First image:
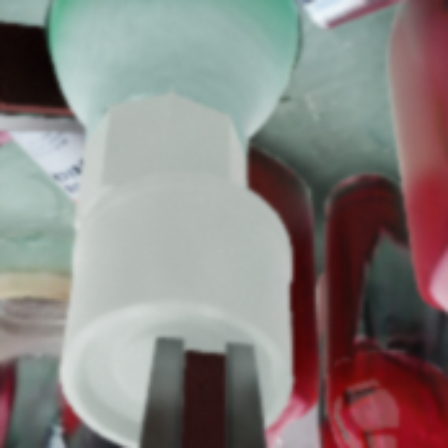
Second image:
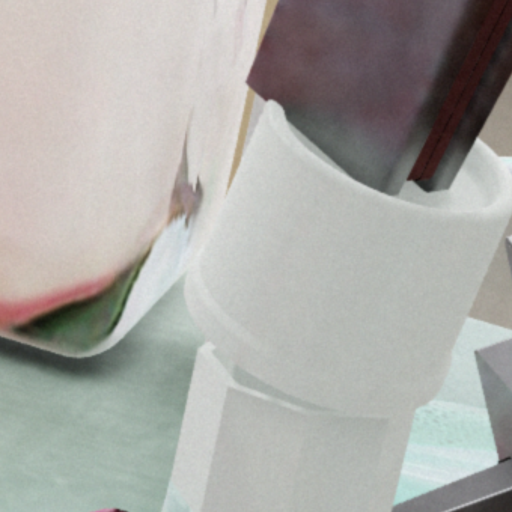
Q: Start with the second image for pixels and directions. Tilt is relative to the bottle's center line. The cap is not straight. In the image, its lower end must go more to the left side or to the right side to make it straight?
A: right
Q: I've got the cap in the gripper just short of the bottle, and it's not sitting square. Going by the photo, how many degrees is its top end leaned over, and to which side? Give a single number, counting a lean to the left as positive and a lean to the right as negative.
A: -10°
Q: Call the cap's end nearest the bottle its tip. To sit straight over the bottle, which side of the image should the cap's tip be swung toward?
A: Right
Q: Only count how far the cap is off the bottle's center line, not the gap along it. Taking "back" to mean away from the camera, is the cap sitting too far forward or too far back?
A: too far forward
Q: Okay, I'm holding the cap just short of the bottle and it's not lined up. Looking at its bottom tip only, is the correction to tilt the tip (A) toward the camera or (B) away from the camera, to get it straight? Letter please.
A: A
